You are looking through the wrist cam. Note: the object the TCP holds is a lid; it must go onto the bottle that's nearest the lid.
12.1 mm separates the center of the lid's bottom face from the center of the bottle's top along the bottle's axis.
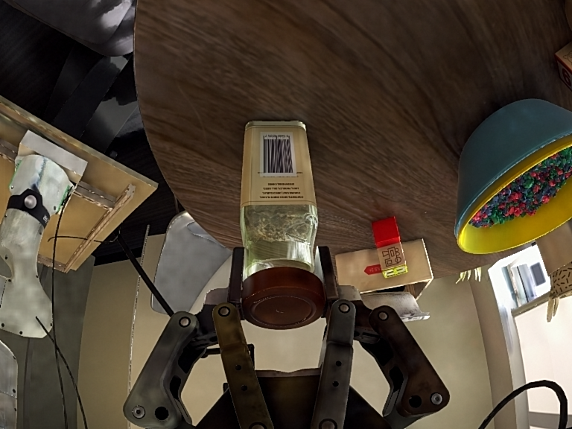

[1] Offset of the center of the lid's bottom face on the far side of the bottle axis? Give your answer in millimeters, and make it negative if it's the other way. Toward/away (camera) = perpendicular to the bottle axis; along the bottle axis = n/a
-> 0

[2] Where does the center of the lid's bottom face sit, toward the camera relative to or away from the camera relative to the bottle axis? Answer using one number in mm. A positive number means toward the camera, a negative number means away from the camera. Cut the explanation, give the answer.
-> 0

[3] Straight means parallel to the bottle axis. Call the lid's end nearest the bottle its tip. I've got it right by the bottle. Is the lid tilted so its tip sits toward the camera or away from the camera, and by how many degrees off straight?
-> Tip away from the camera, 18°

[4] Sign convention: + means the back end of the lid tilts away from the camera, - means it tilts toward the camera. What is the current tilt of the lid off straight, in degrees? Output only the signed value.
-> -18

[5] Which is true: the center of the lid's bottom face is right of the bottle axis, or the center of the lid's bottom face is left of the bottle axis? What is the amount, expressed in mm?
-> Right, 1 mm
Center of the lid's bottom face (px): (281, 292)
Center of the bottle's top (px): (279, 271)
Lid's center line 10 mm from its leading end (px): (282, 308)
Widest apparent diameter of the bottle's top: 70 px
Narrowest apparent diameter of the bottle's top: 24 px
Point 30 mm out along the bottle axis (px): (282, 324)
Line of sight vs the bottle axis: 70°
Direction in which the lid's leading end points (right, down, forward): [-0.05, -0.65, 0.76]
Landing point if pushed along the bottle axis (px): (281, 271)
